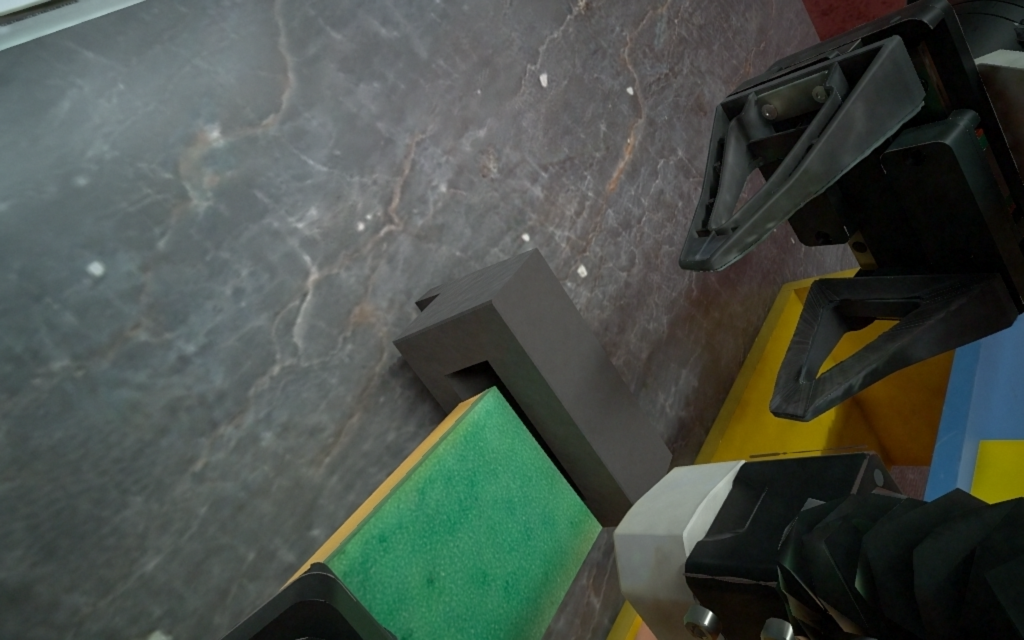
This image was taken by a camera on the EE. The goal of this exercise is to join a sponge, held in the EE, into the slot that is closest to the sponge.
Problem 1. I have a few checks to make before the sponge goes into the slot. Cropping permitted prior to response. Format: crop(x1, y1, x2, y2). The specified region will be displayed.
crop(230, 140, 730, 640)
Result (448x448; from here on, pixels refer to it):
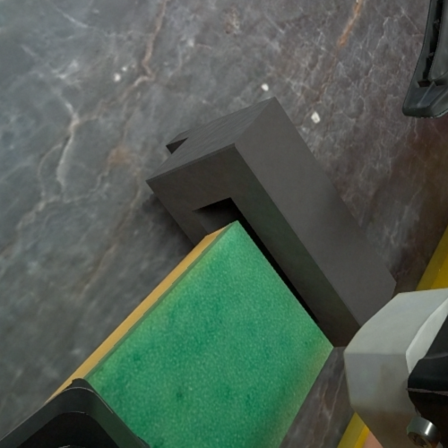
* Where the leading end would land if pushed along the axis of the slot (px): (274, 281)
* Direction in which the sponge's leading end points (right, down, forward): [0.50, -0.49, 0.71]
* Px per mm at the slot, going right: 2.3

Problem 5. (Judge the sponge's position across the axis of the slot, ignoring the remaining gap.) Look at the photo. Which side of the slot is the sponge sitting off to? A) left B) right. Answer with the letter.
B

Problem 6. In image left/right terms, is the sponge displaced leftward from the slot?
No

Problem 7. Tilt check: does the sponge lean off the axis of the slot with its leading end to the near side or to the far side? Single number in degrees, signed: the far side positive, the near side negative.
0
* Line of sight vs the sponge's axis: 54°

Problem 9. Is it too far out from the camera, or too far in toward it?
Too far out from the camera, 2 mm.
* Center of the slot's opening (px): (256, 267)
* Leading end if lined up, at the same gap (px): (251, 274)
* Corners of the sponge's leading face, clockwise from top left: (206, 234), (237, 219), (334, 346), (298, 352)

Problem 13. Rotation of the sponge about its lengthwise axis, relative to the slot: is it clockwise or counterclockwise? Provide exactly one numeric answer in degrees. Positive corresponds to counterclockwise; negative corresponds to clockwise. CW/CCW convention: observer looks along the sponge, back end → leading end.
+7

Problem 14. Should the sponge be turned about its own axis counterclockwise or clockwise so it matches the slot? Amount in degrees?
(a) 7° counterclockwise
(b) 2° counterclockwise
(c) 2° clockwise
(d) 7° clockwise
d

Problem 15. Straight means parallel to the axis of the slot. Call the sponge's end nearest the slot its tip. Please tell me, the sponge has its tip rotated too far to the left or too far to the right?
Too far to the right.

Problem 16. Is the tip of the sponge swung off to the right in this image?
Yes.
